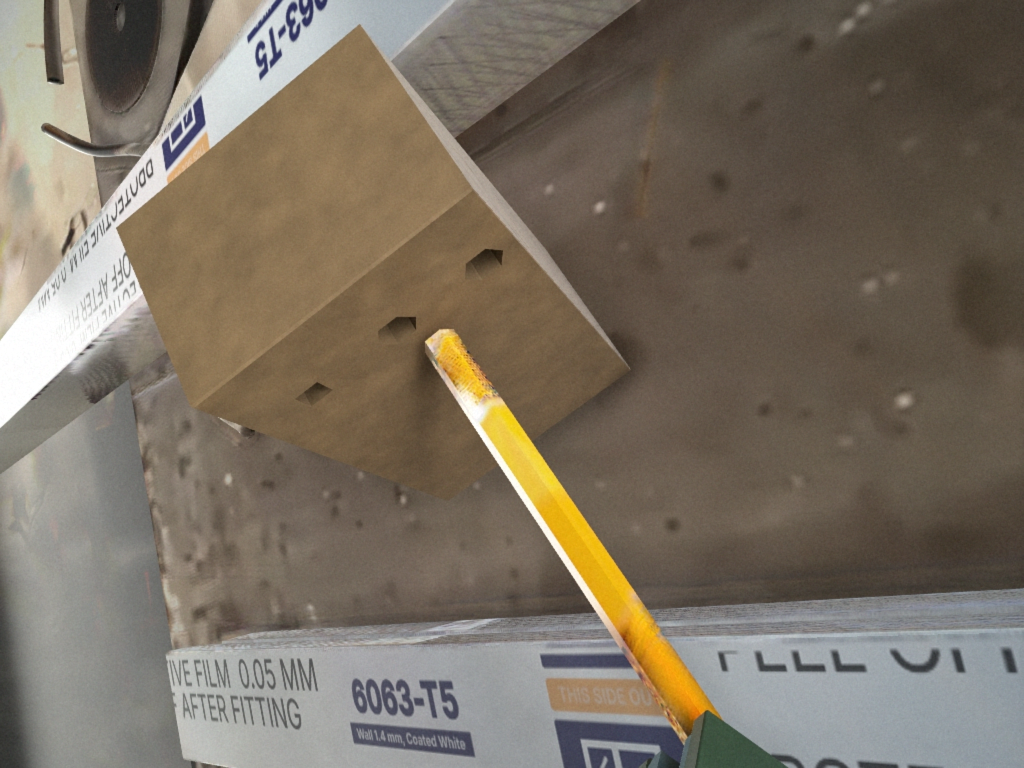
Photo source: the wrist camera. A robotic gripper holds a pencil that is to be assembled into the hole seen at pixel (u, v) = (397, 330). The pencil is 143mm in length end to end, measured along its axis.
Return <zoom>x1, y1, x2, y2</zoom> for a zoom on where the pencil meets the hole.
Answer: <zoom>360, 310, 530, 480</zoom>
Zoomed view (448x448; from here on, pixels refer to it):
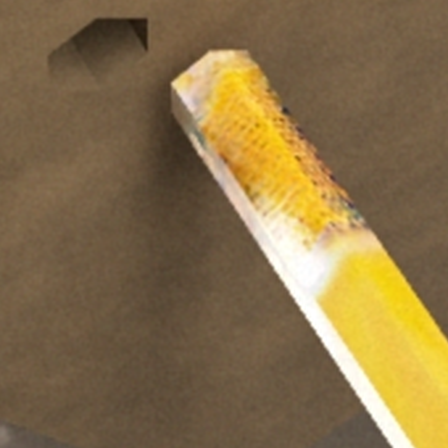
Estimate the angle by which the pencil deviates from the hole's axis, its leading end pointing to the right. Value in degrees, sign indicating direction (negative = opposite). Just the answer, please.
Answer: -3
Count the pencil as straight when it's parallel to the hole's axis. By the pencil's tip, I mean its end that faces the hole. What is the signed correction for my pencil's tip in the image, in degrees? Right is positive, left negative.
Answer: 3°
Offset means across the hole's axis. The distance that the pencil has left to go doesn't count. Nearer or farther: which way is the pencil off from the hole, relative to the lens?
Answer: Farther
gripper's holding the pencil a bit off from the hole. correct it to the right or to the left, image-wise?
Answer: to the left
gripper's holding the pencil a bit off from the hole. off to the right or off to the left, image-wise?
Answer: to the right
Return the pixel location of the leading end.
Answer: (209, 81)
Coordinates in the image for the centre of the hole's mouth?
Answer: (98, 54)
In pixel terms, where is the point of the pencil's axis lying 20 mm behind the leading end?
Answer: (330, 261)
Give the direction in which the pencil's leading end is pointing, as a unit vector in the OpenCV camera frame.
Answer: [-0.51, -0.73, 0.44]
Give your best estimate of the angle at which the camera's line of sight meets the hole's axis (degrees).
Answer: 58
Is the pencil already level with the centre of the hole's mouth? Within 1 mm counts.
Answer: no
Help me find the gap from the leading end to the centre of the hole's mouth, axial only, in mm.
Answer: 3.4
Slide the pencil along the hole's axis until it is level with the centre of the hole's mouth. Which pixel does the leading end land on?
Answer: (191, 51)
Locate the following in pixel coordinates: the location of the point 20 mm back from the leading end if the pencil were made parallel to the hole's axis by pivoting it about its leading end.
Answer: (321, 268)
